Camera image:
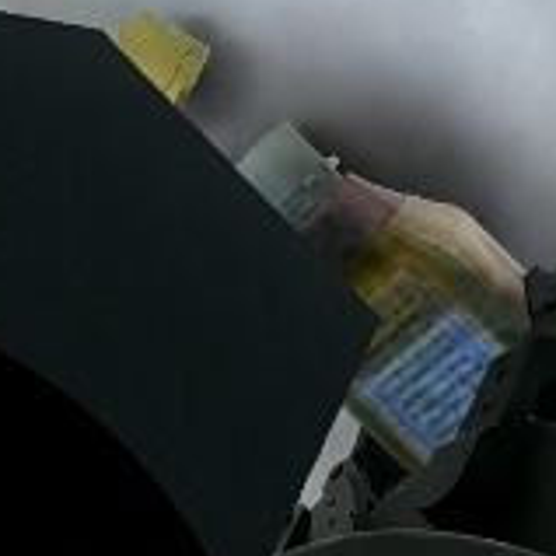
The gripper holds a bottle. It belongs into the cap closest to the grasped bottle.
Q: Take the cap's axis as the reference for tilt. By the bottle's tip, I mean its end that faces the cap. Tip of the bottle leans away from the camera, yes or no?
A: Yes

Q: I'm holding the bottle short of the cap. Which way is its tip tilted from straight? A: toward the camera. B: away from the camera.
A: B

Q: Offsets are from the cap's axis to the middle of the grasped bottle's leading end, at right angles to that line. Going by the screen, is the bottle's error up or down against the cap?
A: The error is down on the screen.

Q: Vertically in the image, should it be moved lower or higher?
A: Higher

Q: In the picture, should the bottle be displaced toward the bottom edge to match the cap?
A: No

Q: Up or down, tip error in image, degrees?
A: Up 14°

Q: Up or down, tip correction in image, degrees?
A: Down 14°

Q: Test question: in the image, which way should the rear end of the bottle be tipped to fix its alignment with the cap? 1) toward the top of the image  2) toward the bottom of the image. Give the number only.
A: 1
